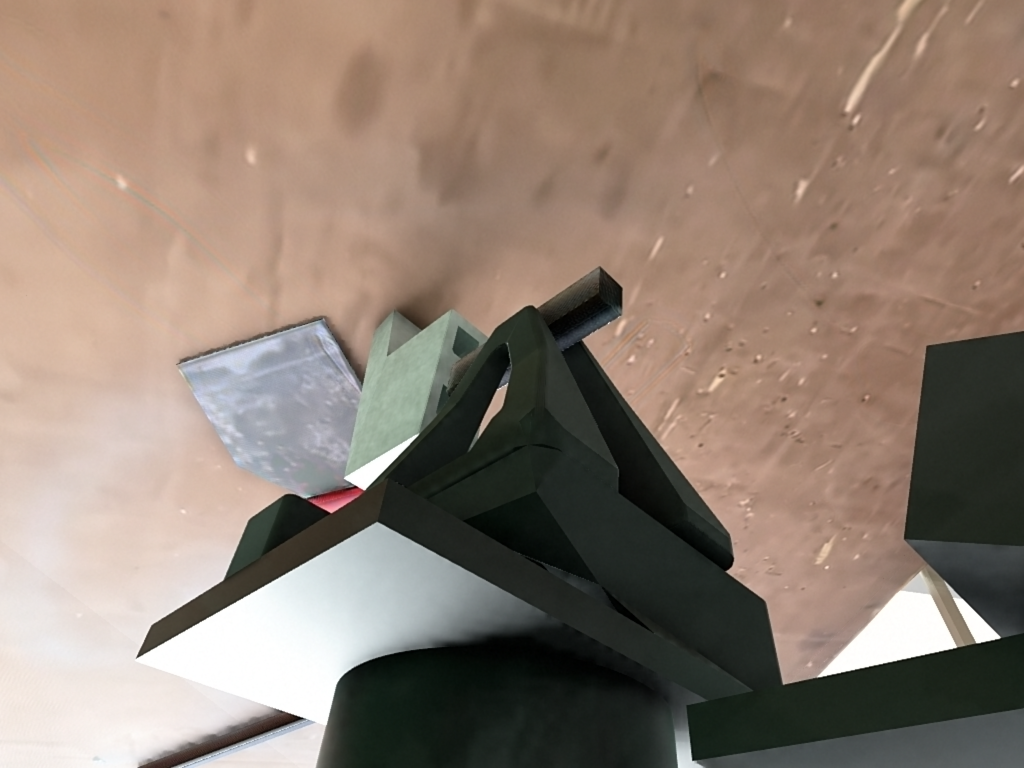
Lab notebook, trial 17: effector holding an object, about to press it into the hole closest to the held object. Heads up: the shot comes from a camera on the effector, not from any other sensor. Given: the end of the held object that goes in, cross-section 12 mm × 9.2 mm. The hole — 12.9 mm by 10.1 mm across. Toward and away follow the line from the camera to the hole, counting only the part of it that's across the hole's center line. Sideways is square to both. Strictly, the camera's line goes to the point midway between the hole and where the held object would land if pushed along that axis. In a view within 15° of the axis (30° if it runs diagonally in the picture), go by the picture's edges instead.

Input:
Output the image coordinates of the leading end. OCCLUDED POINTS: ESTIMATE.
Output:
[460, 387]

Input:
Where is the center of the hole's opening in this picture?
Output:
[451, 407]

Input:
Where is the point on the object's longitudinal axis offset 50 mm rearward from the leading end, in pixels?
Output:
[589, 308]

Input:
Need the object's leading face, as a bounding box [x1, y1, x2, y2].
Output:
[445, 364, 474, 409]

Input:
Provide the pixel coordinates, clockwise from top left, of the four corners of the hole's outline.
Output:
[443, 384], [466, 400], [459, 431], [435, 415]

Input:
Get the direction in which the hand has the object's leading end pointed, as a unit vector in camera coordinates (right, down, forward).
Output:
[-0.70, 0.40, 0.59]

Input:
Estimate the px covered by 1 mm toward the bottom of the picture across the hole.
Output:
3.2

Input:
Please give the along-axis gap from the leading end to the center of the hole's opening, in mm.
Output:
10.9 mm

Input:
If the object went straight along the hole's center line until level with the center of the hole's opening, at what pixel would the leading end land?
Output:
[437, 401]

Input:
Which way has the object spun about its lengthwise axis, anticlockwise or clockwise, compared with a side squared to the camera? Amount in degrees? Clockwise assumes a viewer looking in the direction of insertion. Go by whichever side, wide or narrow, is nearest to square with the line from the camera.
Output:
Anticlockwise, 34 degrees

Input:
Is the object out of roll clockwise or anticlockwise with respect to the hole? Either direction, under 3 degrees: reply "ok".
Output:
ok

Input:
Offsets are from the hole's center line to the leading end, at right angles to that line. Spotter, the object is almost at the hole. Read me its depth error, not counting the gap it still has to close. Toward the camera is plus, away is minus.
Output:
+4.0 mm
